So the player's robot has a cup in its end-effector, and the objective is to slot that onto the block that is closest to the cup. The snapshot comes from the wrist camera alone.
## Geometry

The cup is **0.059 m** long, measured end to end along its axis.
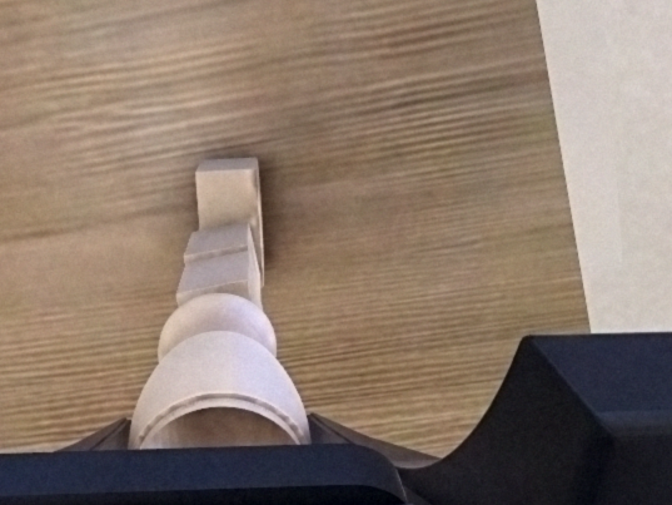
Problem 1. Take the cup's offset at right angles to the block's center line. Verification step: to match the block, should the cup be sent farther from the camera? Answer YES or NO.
YES

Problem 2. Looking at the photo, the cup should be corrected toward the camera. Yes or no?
No

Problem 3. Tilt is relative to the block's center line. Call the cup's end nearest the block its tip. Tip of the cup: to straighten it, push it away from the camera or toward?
Toward

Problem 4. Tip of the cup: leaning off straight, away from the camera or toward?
Away

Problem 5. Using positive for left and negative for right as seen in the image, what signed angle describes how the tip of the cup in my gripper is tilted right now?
5°
